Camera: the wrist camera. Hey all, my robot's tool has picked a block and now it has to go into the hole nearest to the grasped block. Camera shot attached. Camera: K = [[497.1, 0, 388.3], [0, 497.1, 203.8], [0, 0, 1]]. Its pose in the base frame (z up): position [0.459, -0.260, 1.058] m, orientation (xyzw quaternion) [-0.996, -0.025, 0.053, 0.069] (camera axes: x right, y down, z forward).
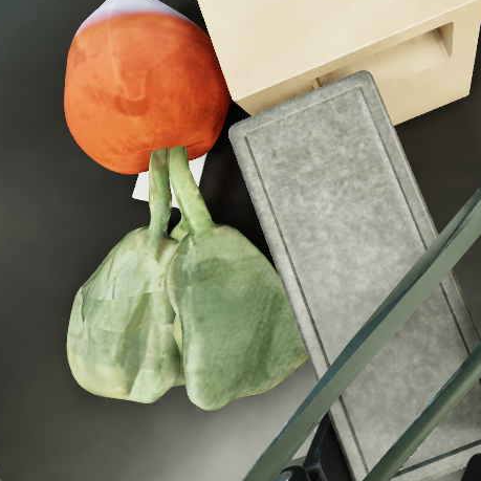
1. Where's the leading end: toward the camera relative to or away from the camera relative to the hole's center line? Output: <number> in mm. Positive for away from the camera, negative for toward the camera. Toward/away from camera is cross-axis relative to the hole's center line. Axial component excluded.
-9.1
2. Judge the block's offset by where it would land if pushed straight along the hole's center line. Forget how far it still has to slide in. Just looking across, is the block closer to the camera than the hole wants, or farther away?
closer
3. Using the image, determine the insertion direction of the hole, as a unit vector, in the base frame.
[-0.42, 0.91, 0.00]
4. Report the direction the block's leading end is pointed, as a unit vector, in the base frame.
[-0.42, 0.90, 0.03]
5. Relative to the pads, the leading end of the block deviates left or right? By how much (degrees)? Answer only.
1° left
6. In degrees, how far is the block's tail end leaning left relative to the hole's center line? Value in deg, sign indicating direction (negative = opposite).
0
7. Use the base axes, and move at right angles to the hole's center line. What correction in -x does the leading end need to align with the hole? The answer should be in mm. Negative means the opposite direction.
-29.8
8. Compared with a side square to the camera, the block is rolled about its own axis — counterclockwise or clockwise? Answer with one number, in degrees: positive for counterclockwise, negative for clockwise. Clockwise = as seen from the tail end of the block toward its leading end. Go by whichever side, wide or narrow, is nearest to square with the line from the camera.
+7
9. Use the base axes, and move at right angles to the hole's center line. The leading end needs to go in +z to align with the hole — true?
no
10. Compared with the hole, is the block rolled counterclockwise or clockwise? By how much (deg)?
0°
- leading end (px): [306, 108]
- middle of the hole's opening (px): [385, 68]
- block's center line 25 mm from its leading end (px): [330, 171]
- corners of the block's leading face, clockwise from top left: [225, 125], [366, 65], [376, 94], [255, 145]
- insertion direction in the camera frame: [-0.36, -0.92, 0.17]
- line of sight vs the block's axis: 68°
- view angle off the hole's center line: 66°
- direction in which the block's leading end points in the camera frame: [-0.37, -0.92, 0.14]
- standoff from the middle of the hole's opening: 7.1 mm
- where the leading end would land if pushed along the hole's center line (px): [300, 91]
